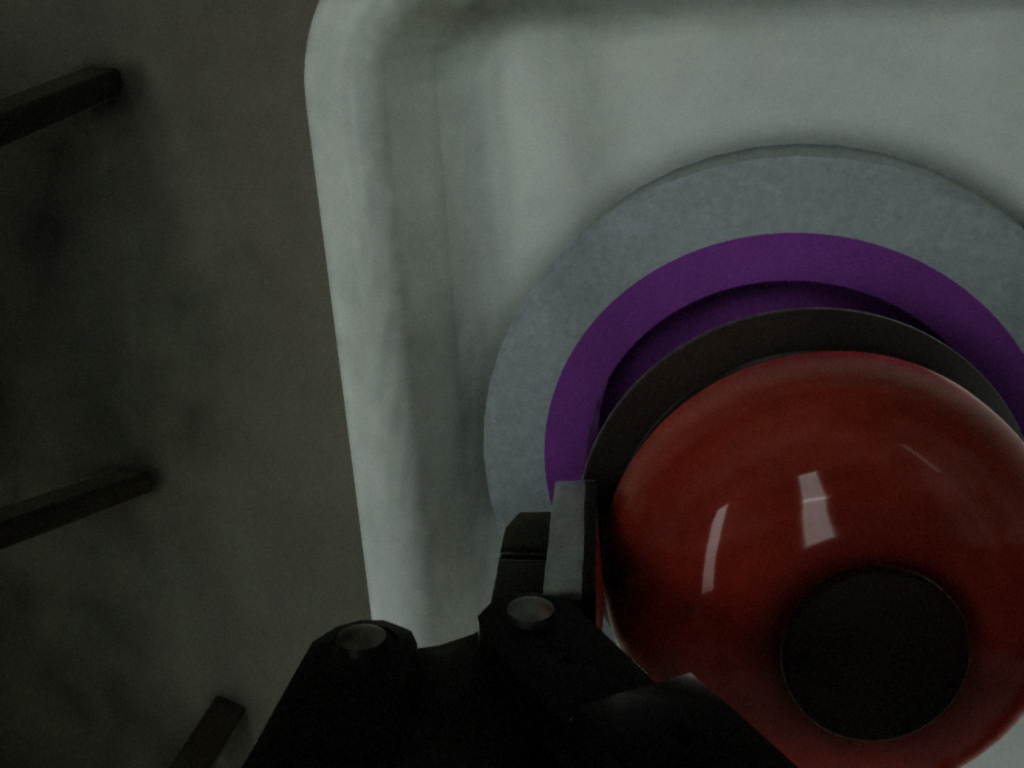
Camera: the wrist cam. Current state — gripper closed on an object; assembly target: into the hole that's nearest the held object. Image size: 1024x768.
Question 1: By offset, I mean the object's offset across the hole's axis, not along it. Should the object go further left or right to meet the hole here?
left

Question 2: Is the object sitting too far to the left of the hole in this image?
No

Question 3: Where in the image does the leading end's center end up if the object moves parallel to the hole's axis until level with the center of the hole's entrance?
x=797, y=463

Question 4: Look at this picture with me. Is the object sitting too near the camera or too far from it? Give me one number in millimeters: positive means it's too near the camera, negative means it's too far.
+2.3 mm

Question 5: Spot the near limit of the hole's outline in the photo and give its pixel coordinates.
x=786, y=279

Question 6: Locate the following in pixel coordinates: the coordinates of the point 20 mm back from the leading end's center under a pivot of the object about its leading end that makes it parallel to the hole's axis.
x=797, y=581

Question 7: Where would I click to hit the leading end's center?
x=797, y=519

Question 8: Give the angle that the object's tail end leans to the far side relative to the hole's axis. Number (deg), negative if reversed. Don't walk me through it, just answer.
-3

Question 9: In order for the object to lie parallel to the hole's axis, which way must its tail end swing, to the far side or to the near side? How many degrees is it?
Far side, 3°

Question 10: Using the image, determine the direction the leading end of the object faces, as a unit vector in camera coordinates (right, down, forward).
[0.07, -0.27, 0.96]

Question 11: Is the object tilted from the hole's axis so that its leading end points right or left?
Left

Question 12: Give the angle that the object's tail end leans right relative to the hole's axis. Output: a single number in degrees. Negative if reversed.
11

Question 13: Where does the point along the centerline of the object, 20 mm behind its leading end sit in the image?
x=825, y=575

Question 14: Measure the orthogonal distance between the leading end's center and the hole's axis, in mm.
3.4 mm
